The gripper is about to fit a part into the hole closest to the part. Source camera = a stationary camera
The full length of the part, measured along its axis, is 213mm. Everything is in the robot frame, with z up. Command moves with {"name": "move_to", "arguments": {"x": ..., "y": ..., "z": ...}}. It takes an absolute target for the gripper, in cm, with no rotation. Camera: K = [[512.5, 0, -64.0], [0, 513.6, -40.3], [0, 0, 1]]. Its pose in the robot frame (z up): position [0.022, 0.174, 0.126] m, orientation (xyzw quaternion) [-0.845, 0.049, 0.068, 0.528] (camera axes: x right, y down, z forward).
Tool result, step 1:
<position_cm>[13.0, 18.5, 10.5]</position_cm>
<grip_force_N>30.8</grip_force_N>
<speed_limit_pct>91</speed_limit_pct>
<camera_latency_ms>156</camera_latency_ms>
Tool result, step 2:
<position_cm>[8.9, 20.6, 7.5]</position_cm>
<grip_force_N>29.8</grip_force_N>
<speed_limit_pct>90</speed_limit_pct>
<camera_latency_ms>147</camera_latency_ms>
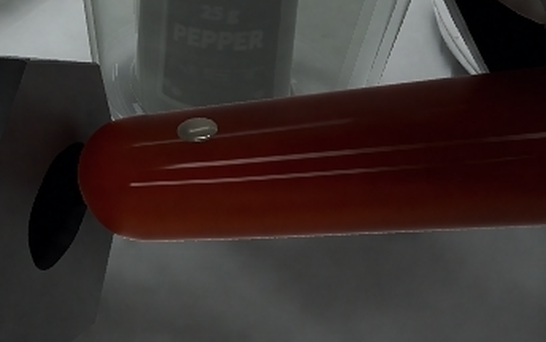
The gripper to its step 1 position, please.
{"name": "move_to", "arguments": {"x": 13.0, "y": 18.5, "z": 10.5}}
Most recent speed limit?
90%
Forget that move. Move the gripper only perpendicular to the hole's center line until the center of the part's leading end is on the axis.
{"name": "move_to", "arguments": {"x": 8.7, "y": 20.3, "z": 7.4}}
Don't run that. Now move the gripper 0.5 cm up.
{"name": "move_to", "arguments": {"x": 8.9, "y": 20.6, "z": 8.0}}
